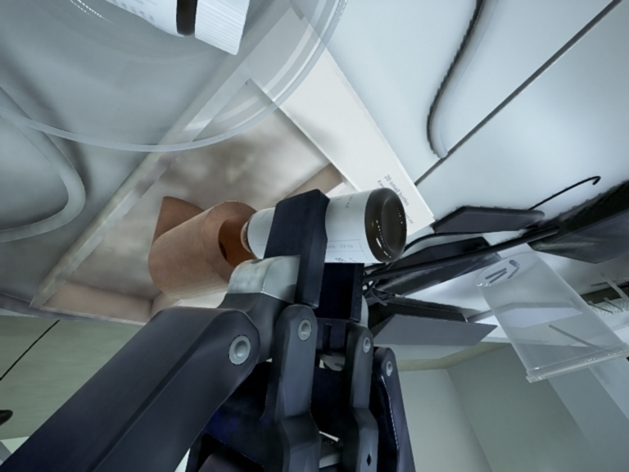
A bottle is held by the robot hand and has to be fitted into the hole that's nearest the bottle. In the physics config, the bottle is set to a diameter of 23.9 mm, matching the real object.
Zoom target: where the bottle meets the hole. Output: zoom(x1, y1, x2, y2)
zoom(120, 60, 420, 360)
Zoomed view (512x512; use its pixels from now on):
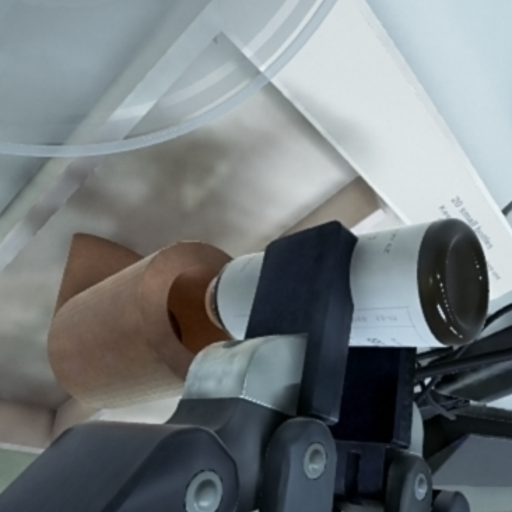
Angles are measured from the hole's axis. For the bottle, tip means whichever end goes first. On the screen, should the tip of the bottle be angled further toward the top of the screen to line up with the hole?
No
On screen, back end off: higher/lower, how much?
Lower, 9.4°
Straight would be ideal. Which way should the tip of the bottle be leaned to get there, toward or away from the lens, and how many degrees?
Toward the lens, 6.8°
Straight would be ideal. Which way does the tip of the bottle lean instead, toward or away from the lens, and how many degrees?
Away from the lens, 6.8°
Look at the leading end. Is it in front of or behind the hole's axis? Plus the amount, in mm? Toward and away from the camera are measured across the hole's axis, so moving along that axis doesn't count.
in front, 3.3 mm
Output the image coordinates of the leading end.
(229,301)
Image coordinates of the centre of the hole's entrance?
(209,312)
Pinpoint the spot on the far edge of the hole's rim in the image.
(242,300)
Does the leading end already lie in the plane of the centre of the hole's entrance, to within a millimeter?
no
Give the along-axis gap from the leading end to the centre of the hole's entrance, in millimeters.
13.1 mm
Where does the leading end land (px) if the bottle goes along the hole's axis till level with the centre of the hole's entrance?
(200,312)
